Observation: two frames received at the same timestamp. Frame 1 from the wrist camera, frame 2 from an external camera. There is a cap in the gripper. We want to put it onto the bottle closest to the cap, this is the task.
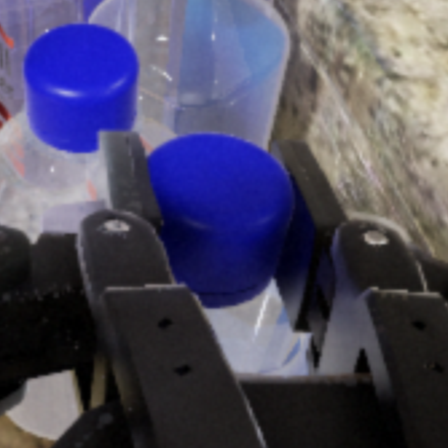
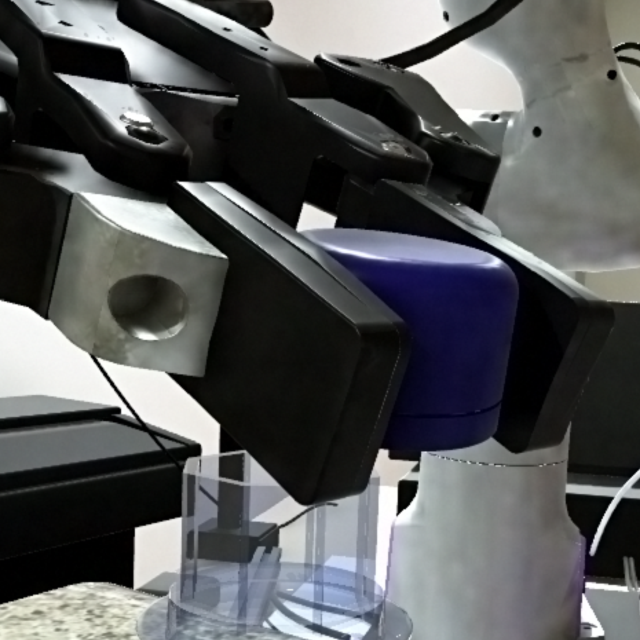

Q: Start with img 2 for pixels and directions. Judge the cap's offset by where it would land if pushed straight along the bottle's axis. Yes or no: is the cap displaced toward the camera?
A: No
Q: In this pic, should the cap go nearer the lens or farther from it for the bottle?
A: Nearer
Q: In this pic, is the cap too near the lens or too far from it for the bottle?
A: Too far
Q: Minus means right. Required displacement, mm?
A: 11.3 mm
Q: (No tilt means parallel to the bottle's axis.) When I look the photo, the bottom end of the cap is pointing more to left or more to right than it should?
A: left
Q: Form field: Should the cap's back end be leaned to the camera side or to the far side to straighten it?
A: The back end should be leaned 9° to the far side.
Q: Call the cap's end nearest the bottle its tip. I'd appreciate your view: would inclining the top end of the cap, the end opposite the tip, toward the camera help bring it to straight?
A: No
